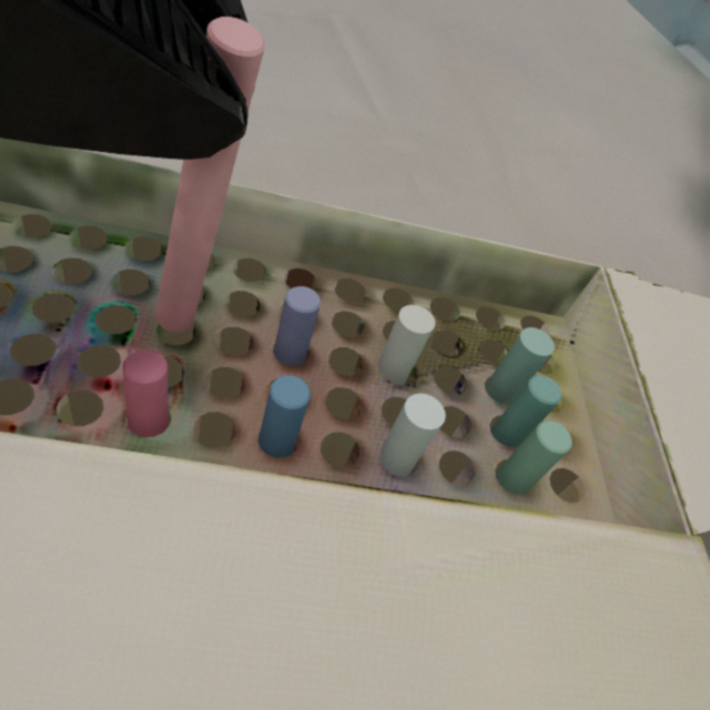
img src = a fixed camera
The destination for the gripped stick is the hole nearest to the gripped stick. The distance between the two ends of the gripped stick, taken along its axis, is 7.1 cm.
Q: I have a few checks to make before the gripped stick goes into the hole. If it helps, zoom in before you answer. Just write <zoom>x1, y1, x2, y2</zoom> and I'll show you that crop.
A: <zoom>50, 210, 220, 380</zoom>
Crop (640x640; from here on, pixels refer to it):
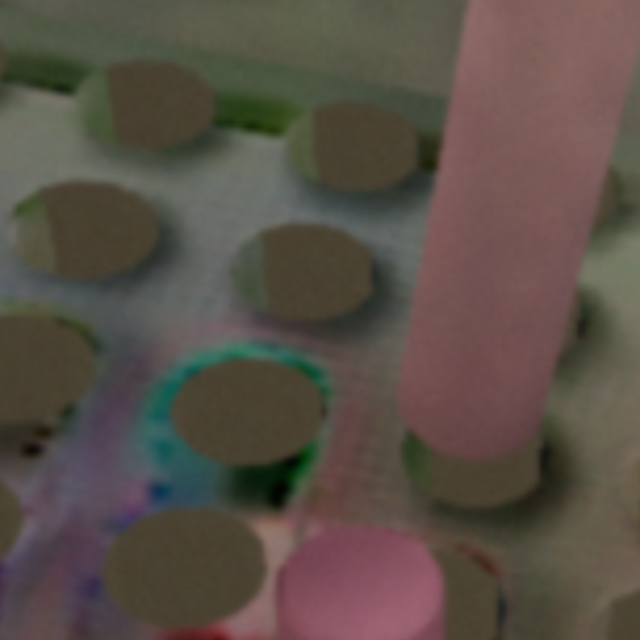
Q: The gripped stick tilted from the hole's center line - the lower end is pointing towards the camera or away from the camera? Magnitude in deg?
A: away, 8.1°
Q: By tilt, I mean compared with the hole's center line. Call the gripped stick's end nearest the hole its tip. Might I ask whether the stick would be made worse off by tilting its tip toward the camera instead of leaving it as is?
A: No
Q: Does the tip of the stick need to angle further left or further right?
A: Further right
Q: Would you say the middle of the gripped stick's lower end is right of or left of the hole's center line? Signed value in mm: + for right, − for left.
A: -0.3
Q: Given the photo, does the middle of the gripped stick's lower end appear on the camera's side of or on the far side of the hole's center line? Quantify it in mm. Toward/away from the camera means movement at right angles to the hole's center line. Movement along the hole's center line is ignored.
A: far side, 0.2 mm
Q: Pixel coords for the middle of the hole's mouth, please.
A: [476, 452]
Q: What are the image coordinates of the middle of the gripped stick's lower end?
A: [471, 399]
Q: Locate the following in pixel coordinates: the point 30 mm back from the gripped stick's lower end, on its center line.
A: [543, 76]
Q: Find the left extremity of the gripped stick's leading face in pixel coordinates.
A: [396, 393]
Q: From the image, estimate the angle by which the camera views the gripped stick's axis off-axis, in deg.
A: 33.8°
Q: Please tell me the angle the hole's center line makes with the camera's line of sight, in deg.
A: 40.1°
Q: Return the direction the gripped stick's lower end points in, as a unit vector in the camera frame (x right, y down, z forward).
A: [-0.36, 0.49, 0.79]
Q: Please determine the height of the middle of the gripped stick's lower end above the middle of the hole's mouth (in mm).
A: 4.8 mm
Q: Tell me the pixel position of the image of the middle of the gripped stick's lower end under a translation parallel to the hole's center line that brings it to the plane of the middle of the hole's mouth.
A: [470, 450]
